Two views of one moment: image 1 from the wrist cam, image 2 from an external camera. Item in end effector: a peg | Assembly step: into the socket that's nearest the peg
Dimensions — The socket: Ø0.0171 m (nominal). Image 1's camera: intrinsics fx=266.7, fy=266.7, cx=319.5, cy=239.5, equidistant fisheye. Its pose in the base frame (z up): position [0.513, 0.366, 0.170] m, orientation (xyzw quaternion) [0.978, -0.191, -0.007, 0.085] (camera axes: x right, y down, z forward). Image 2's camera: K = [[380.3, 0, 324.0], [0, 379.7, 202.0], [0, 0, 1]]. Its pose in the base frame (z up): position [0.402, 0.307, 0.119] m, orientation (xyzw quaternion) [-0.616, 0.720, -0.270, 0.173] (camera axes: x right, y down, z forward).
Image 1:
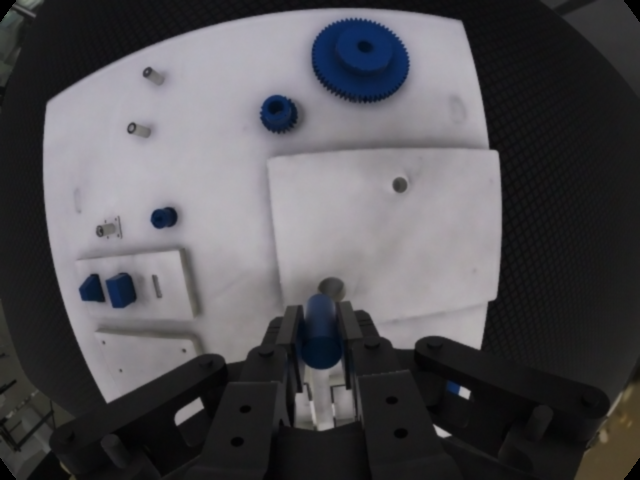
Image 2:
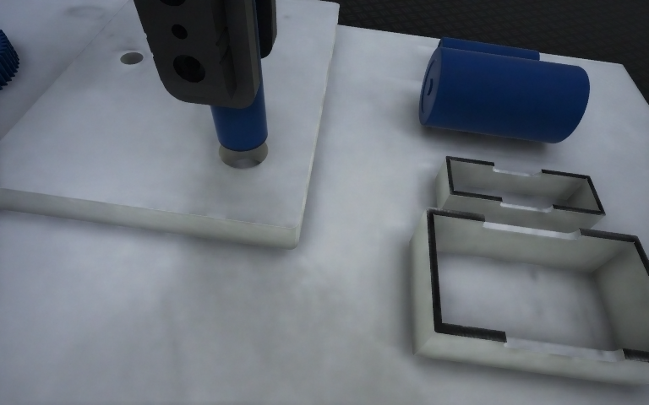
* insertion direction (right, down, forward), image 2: [-0.08, 0.60, 0.79]
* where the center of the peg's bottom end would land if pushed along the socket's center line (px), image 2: [246, 166]
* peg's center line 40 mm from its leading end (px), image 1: [321, 342]
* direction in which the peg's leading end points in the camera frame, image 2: [-0.05, 0.60, 0.80]
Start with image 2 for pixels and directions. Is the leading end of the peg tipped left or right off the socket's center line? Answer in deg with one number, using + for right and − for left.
2
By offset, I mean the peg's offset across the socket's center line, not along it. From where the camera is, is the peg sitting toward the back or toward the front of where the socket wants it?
front
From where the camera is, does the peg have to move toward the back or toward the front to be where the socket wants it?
back
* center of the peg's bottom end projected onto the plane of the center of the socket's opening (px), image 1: [319, 296]
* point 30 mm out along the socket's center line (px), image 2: [234, 78]
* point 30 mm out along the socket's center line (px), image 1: [335, 312]
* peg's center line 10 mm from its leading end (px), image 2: [238, 109]
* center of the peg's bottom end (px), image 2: [243, 135]
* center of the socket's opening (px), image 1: [331, 291]
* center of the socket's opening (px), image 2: [243, 150]
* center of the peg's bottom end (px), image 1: [320, 306]
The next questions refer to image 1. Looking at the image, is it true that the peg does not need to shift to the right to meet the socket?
No
